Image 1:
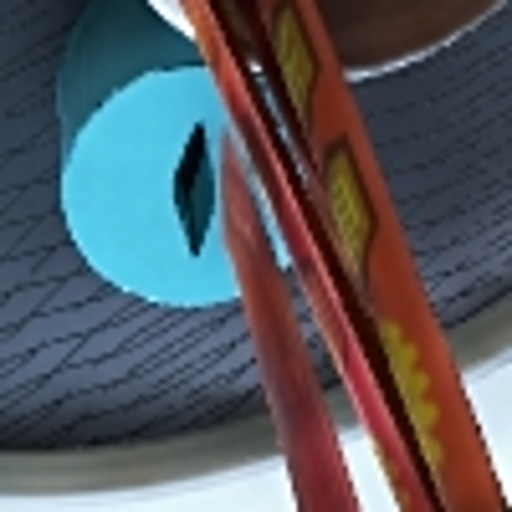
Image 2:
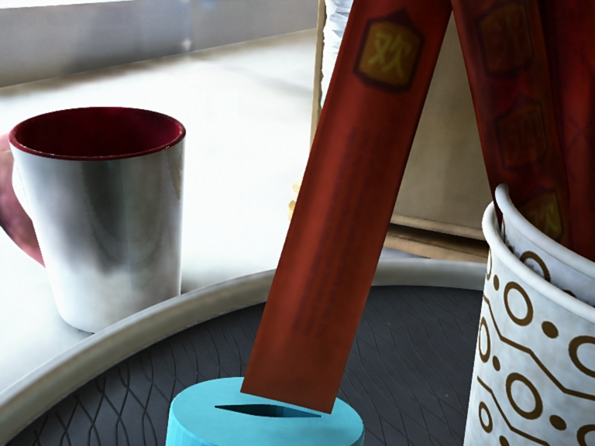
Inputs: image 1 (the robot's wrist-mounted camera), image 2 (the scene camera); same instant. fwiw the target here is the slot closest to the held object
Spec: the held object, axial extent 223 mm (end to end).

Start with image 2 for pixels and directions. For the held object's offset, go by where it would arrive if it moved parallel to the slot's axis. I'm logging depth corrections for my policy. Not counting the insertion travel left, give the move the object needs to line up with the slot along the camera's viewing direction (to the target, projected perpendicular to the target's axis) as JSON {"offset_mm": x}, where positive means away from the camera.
{"offset_mm": 4.9}
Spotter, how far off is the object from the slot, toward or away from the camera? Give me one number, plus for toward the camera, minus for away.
+4.9 mm
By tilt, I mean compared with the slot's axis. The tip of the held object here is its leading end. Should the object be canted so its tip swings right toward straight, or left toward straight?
Right
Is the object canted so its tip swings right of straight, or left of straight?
Left
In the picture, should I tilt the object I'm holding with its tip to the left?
No
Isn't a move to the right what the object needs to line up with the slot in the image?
No
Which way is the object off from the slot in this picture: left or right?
right
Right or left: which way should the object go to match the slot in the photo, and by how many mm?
Left, 4.4 mm
